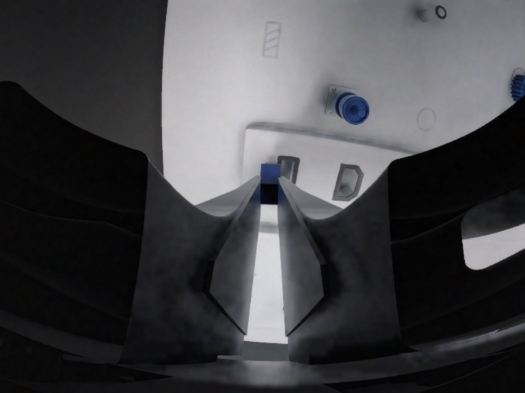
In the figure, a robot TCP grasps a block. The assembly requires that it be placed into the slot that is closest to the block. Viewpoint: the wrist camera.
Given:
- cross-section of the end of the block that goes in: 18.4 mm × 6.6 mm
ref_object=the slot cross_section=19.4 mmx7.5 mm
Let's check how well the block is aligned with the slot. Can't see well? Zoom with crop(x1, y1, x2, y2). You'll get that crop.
crop(220, 140, 320, 240)
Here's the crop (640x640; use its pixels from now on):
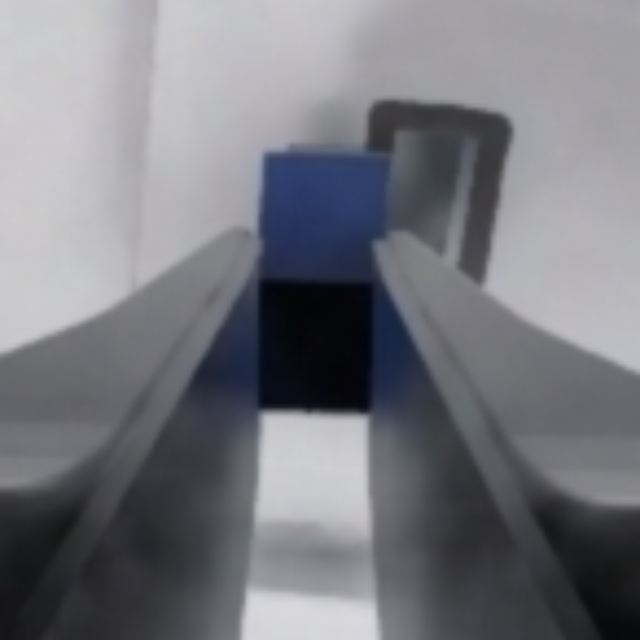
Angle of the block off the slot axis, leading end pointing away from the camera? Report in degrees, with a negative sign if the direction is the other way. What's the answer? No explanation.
9.7
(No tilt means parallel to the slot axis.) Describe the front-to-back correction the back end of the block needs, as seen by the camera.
Leaning away from the camera
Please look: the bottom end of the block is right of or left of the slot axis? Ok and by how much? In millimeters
9 mm left
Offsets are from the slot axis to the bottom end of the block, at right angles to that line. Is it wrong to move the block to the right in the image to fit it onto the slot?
No
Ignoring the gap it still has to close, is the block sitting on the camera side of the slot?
Yes
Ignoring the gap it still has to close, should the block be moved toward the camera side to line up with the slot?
No
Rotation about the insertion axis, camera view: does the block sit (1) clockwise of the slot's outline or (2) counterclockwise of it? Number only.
2
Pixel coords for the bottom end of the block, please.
(323, 250)
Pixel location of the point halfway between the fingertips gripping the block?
(310, 274)
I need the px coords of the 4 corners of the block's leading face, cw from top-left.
(286, 143), (365, 145), (358, 353), (283, 351)
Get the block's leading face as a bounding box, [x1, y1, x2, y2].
[283, 143, 365, 353]
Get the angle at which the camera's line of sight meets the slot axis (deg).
24.4
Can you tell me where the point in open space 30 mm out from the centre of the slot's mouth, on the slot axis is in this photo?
(443, 407)
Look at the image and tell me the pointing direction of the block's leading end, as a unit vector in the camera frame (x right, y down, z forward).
[0.04, -0.32, 0.95]
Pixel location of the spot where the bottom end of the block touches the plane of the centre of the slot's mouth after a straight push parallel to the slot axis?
(323, 229)
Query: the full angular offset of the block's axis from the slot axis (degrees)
9.7
